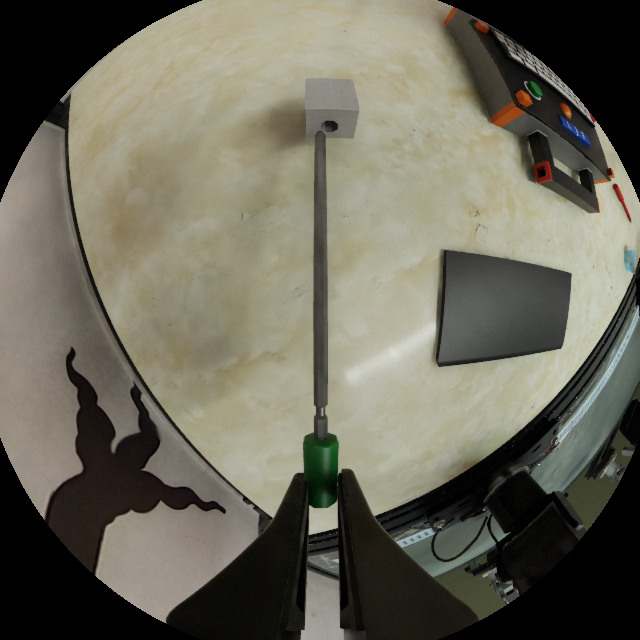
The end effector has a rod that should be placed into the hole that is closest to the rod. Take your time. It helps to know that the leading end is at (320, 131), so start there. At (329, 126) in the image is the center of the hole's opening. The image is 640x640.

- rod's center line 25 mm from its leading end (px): (320, 167)
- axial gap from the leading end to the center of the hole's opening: 5.7 mm
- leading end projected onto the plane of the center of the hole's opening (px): (319, 124)

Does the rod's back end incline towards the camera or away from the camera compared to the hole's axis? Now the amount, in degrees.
1 degree towards

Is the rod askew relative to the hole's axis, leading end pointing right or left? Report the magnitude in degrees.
1 degree right

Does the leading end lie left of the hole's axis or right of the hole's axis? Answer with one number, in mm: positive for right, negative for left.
-4.6
